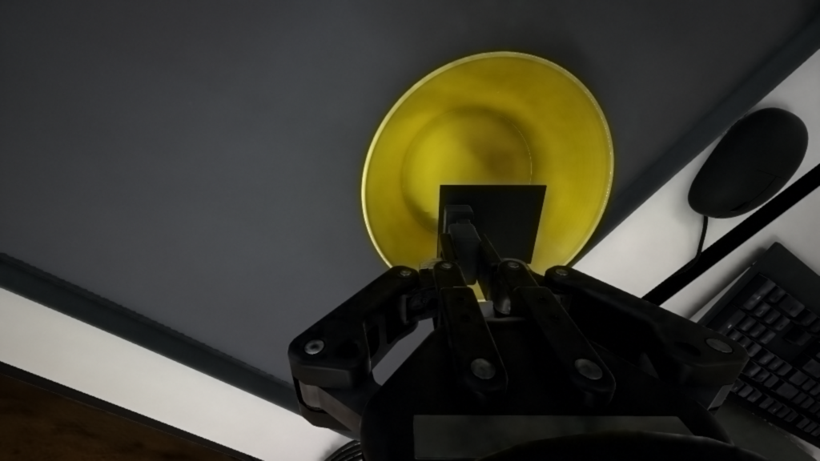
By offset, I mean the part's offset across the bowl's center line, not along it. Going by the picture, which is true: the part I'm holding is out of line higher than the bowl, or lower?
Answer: lower
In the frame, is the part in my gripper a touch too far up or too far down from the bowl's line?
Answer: down
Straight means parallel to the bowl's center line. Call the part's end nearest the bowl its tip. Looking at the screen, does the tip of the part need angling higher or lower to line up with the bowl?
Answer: Lower
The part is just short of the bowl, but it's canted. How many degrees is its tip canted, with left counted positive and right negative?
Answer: -4°
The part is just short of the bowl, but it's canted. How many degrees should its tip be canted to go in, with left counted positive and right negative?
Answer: +4°
